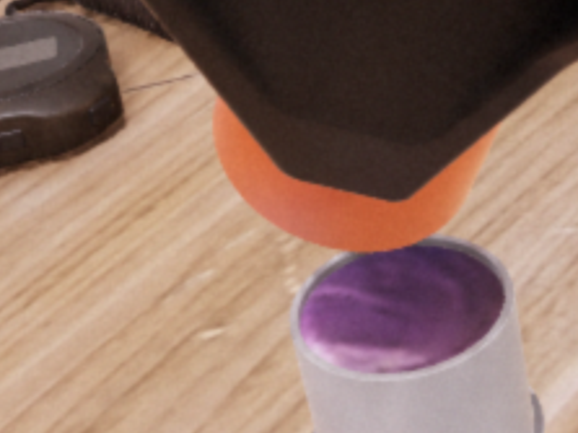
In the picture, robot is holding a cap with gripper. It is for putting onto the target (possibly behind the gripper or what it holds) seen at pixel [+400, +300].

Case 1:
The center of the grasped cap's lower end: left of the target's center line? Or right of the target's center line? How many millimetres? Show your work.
Lower end at [345, 137], target at [400, 300]
Gap along the axis ≈ 21.5 mm
Pushed straight on, it lands at [380, 304]
Its miss has a component of 20.1 px left
Scale that way ≈ 9.3 px/mm
Offset = 20.1 / 9.3 = 2.2 mm
Answer: Left, 2.2 mm
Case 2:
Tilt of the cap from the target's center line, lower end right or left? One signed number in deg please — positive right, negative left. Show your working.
Lower end at [345, 137]
10 mm back along its center line: [368, 76]
If it were straight, that would be at [328, 50]
The difference has a component of 34.2 px right
At about 10.38 px/mm, that's 34.2 / 10.38 = 3.3 mm
Its top leans asin(3.3 / 10) = 19° that way, so its lower end points left
Answer: -19
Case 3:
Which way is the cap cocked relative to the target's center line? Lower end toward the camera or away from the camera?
Away
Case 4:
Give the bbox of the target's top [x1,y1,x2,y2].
[288, 232, 514, 378]
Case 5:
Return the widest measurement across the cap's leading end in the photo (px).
269 px
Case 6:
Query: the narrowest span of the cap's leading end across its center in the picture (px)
212 px
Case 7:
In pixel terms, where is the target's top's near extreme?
[416, 376]
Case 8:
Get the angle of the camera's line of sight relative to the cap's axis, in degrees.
38°
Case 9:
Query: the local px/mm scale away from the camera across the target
5.8
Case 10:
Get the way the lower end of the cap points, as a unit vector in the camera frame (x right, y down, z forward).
[-0.21, 0.62, 0.76]
